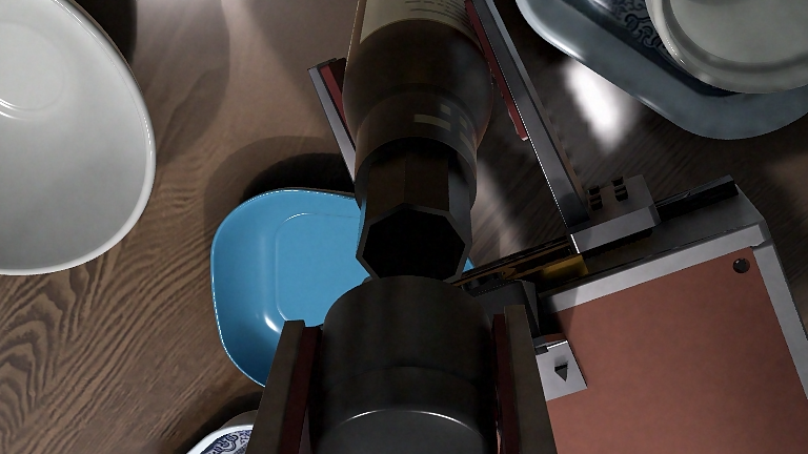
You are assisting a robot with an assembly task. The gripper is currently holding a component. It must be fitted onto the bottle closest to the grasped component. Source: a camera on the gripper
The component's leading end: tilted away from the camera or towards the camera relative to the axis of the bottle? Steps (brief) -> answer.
If it were straight, the component would be seen about 43° from end-on
It's seen about 49° from end-on
Its tail end leans 49 - 43 = 6° away from the camera, so its leading end points towards the camera
So: Towards
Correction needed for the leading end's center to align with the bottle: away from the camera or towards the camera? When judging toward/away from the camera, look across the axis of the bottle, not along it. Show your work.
Leading end at (407, 334), bottle at (413, 250)
Gap along the axis ≈ 31.3 mm
Pushed straight on, it lands at (410, 234)
Its miss has a component of 15.7 px towards the camera
Scale that way ≈ 3.68 px/mm
Offset = 15.7 / 3.68 = 4.3 mm
So: Away
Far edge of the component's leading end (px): (405, 386)
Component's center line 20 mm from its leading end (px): (405, 425)
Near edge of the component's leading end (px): (408, 275)
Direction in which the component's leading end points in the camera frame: [0.01, -0.67, 0.74]
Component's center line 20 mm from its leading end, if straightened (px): (404, 417)
